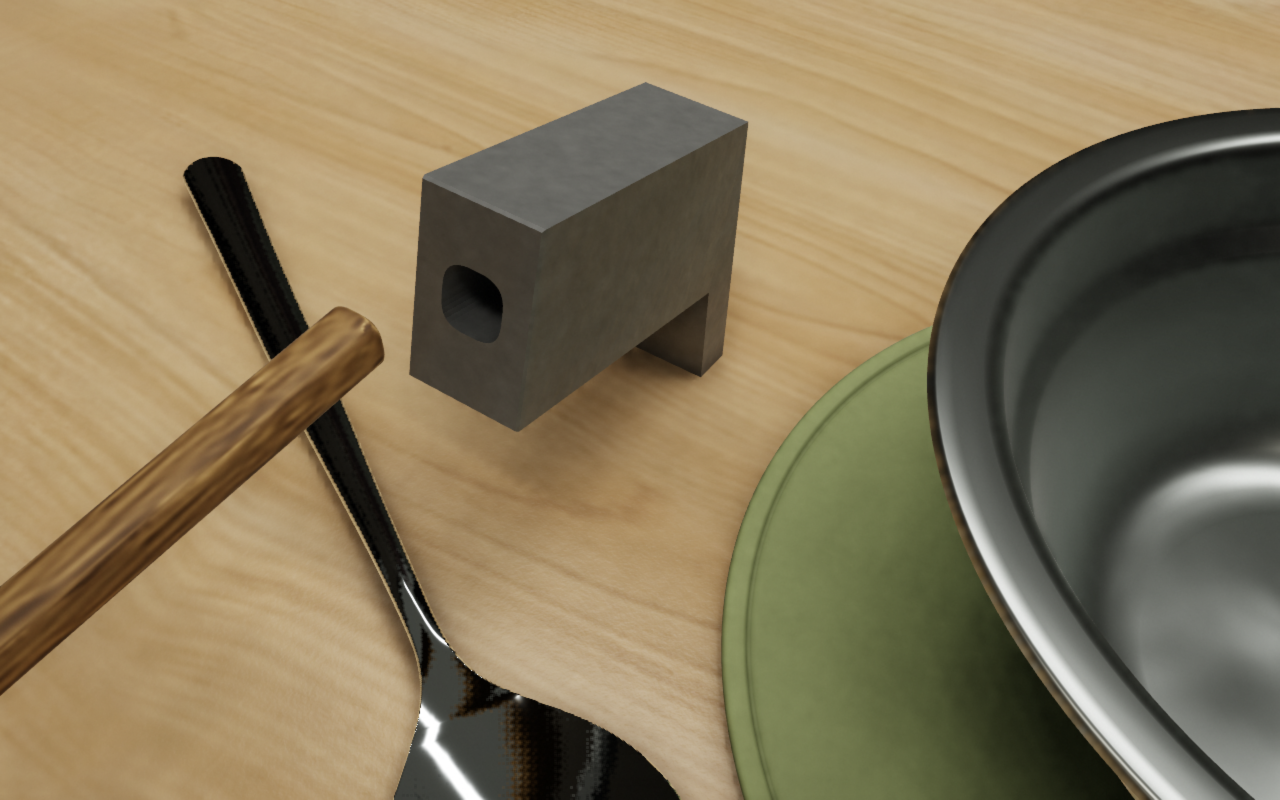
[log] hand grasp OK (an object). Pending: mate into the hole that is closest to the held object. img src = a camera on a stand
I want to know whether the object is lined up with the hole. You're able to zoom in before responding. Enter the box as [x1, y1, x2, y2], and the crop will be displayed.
[230, 130, 630, 530]
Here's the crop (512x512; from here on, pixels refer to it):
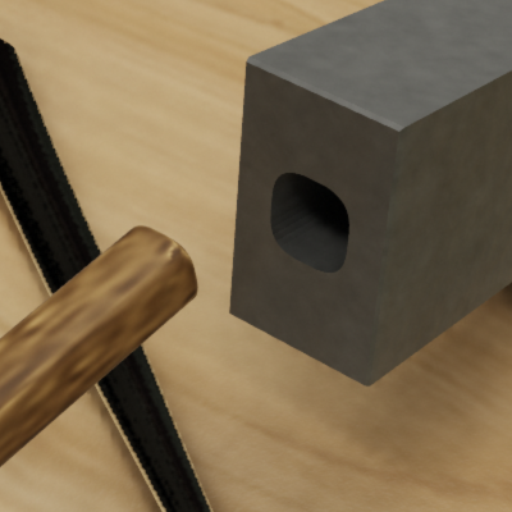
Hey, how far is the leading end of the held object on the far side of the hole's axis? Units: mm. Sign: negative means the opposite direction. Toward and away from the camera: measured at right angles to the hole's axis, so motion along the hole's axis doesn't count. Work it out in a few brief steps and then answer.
Leading end at (169, 258), hole at (309, 223)
Gap along the axis ≈ 14.4 mm
Pushed straight in, it lands at (272, 203)
Its miss has a component of 22.2 px farther from the camera
Scale that way ≈ 7.13 px/mm
Offset = 22.2 / 7.13 = 3.1 mm
Answer: 3.1
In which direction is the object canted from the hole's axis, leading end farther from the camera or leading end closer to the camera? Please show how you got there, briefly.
If it were straight, the object would be seen about 51° from end-on
It's seen about 63° from end-on
Its back end leans 63 - 51 = 12° farther from the camera, so its leading end points closer to the camera
Answer: closer
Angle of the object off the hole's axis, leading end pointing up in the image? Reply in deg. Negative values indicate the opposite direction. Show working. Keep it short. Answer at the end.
Leading end at (169, 258)
10 mm back along its center line: (91, 325)
If it were straight, that would be at (88, 302)
The difference has a component of 22.2 px down in the image
At about 11.75 px/mm, that's 22.2 / 11.75 = 1.9 mm
Its back end leans asin(1.9 / 10) = 11° that way, so its leading end points up in the image
Answer: 11
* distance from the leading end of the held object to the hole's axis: 4.6 mm
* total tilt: 16°
